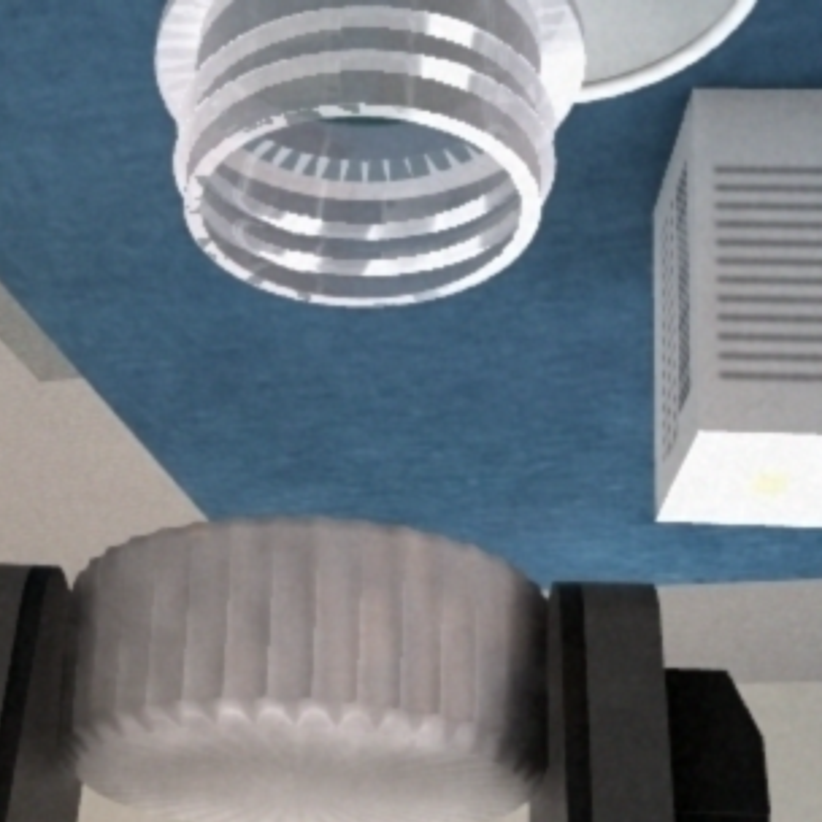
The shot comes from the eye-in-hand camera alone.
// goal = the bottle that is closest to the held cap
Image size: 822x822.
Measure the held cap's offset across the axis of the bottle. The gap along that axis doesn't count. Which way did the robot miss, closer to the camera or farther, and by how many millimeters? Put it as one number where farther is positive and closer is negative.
-2 mm
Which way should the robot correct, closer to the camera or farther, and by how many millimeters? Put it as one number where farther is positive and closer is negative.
+2 mm
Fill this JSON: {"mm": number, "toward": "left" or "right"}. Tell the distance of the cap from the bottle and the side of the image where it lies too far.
{"mm": 2, "toward": "left"}
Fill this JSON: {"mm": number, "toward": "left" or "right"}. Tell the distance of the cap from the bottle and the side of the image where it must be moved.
{"mm": 2, "toward": "right"}
